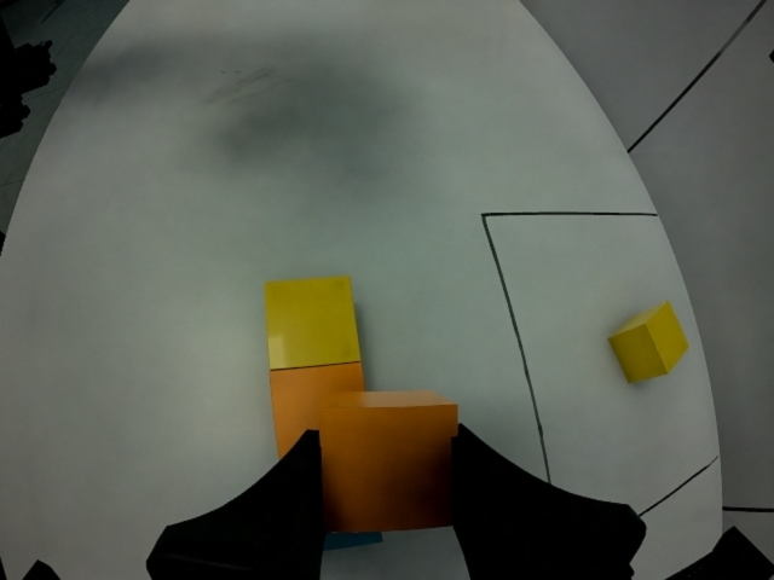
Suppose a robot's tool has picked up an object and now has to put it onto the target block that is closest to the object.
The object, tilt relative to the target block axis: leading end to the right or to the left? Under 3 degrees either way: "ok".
right

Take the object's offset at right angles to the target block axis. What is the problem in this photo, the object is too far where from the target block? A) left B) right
B

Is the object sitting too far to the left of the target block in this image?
No

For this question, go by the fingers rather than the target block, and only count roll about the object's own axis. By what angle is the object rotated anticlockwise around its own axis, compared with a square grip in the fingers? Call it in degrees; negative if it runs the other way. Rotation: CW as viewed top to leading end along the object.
-0.5

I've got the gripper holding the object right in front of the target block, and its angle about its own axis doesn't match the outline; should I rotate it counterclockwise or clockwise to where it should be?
Rotate it 6.7° counterclockwise.

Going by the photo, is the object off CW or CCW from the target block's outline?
It's off 6.7° CW.

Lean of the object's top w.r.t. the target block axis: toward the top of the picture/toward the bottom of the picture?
down

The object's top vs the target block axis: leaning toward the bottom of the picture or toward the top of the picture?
down

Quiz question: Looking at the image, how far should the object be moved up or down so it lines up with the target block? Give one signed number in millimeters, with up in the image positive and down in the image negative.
+10.5 mm
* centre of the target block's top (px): (321, 413)
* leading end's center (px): (380, 440)
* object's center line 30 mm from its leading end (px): (387, 463)
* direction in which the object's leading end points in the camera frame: [-0.08, 0.17, 0.98]

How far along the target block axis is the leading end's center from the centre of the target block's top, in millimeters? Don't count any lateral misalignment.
Can't tell exactly from nearly end-on: about 3 to 19 mm. A side view would help.
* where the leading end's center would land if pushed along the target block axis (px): (376, 439)
